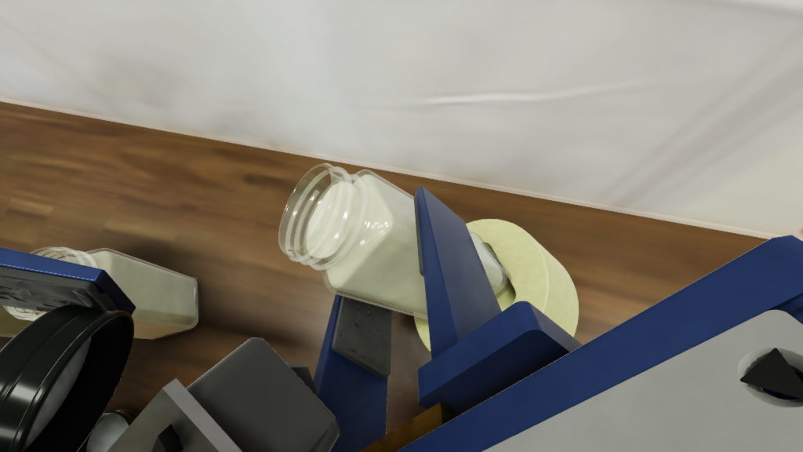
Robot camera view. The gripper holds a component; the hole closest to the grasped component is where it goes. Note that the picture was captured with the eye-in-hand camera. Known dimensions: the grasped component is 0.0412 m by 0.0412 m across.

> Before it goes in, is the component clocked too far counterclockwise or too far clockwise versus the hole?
counterclockwise

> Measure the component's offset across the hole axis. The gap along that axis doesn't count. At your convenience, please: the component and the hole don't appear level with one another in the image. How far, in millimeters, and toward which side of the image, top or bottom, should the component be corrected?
Toward the bottom, 3 mm

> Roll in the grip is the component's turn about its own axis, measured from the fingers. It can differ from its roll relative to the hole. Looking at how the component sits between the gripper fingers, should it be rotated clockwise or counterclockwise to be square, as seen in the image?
Clockwise

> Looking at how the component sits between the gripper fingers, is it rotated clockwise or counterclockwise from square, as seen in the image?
Counterclockwise

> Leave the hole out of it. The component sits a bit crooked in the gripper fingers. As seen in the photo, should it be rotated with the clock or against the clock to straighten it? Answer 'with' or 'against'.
with

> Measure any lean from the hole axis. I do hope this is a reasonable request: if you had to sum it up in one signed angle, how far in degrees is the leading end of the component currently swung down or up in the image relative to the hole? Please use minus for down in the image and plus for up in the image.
+4°

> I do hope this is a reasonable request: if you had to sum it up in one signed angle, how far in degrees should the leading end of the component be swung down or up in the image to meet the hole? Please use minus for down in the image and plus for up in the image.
-4°

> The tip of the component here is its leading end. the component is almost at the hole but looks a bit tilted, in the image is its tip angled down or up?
its tip is angled up.
